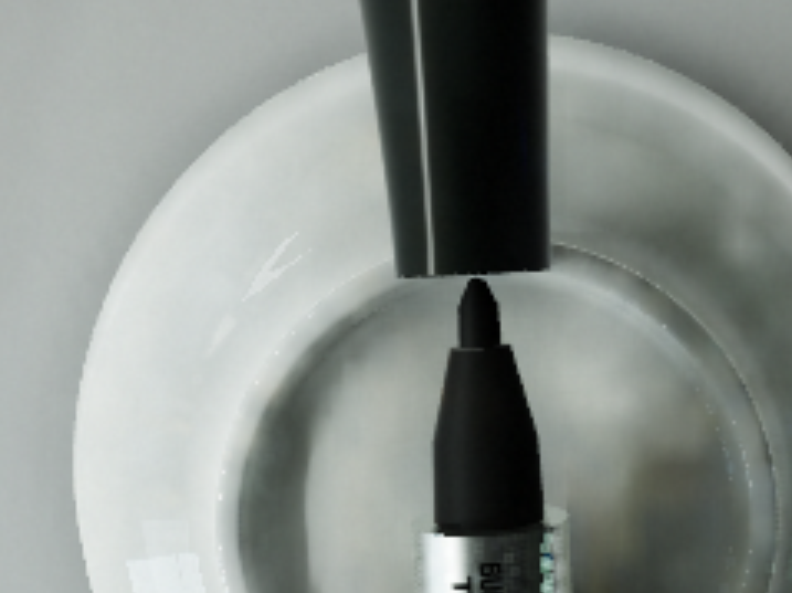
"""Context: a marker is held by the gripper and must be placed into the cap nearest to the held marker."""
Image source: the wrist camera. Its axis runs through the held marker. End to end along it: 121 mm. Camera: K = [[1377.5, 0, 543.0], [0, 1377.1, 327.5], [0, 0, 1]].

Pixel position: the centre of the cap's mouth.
[473, 274]
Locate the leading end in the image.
[476, 276]
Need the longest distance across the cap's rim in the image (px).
135 px
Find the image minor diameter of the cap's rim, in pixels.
2 px
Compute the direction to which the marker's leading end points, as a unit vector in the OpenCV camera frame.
[-0.05, -1.00, -0.08]
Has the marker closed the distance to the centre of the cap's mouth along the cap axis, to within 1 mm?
Yes
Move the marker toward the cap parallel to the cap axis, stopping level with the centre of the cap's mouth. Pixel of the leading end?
[476, 273]
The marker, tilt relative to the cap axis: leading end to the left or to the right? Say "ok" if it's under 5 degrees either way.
ok
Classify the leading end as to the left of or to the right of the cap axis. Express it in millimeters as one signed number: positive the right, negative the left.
0.3
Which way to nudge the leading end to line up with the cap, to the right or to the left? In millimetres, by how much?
Left, 0.3 mm
